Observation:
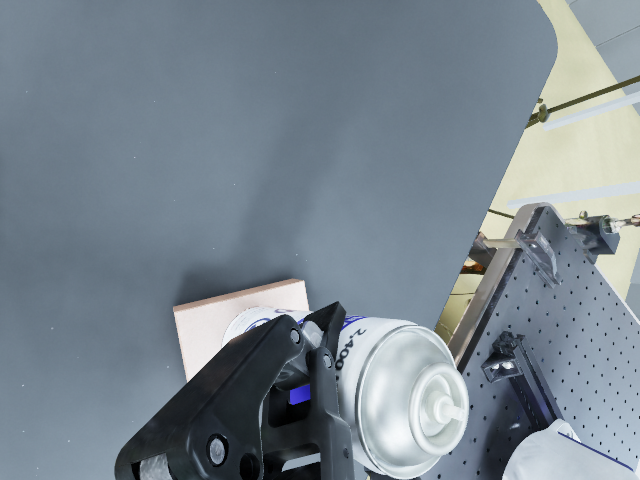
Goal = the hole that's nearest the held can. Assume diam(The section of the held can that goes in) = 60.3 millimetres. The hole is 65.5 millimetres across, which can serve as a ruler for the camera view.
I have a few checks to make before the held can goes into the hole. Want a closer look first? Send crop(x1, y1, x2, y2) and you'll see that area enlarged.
crop(150, 160, 470, 480)
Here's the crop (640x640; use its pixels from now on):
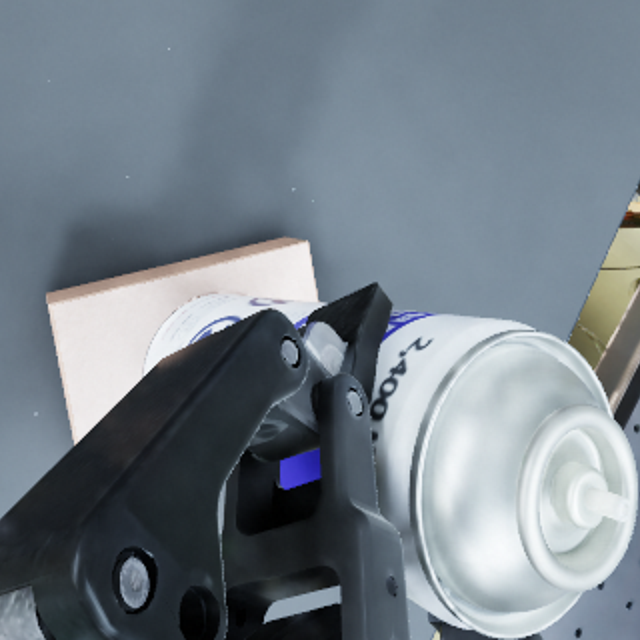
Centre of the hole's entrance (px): (220,363)
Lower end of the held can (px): (213,368)
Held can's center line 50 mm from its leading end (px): (268,387)
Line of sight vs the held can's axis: 23°
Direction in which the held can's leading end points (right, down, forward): [-0.53, 0.13, 0.84]
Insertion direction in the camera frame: [-0.43, 0.03, 0.90]
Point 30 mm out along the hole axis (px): (239,381)
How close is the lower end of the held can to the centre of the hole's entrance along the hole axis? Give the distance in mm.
Unclear from this far: probably 8 to 42 mm. A closer look would help.
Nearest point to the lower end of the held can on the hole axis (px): (239,380)
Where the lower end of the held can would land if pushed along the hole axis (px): (196,353)
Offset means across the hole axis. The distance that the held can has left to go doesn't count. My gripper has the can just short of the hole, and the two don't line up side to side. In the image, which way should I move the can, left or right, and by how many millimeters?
Right, 10.8 mm
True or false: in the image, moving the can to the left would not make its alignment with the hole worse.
False
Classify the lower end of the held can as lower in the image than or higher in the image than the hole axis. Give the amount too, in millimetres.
Higher, 5.9 mm
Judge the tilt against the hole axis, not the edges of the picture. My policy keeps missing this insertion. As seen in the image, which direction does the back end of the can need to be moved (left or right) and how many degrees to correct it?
Left, 7 degrees
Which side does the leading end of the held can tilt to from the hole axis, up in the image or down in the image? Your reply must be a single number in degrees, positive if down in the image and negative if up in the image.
+5
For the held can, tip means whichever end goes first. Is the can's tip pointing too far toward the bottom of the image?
Yes
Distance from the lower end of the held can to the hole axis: 12.3 mm
